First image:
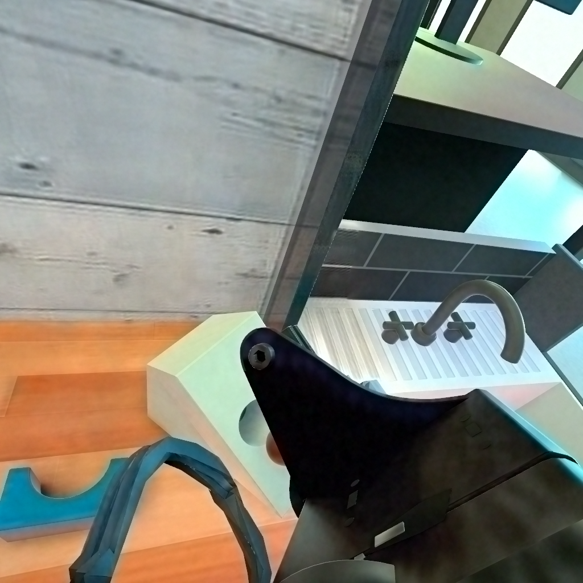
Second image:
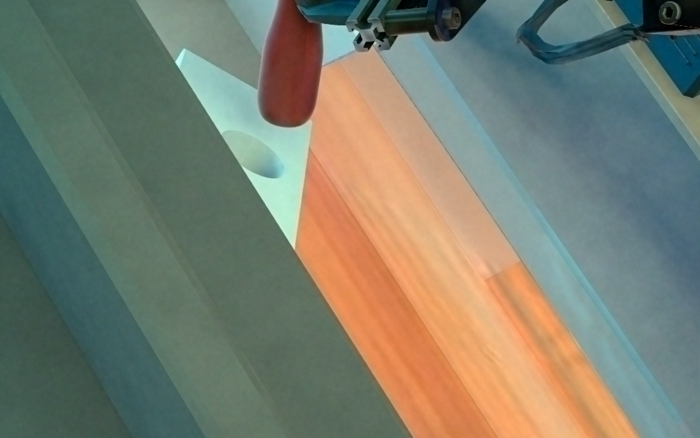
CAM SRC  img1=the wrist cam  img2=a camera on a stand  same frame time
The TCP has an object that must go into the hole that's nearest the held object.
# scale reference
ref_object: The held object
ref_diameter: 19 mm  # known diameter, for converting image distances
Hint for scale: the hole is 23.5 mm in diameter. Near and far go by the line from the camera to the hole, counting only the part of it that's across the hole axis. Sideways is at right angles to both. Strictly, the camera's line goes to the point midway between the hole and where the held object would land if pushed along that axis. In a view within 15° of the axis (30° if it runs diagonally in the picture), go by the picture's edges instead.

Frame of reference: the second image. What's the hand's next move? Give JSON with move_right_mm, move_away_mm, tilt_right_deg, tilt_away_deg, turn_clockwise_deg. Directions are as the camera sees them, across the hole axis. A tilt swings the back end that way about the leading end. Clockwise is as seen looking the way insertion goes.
{"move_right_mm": -1.9, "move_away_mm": -8.4, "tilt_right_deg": 22, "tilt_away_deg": 8, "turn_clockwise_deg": 0}
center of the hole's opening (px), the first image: (259, 422)
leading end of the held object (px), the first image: (276, 445)
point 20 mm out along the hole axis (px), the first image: (280, 431)
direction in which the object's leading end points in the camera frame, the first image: [-0.73, 0.36, 0.59]
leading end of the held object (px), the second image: (284, 116)
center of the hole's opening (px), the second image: (252, 154)
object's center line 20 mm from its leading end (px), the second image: (291, 61)
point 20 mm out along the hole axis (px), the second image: (284, 105)
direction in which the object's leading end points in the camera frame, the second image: [-0.14, 0.84, 0.53]
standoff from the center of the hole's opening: 13.1 mm
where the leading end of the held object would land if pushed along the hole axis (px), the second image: (263, 148)
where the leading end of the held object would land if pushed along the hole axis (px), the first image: (263, 438)
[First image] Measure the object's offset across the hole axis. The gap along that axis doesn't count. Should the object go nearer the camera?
Yes
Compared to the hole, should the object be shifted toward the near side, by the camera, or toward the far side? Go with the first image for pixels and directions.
Toward the near side, 6.0 mm.
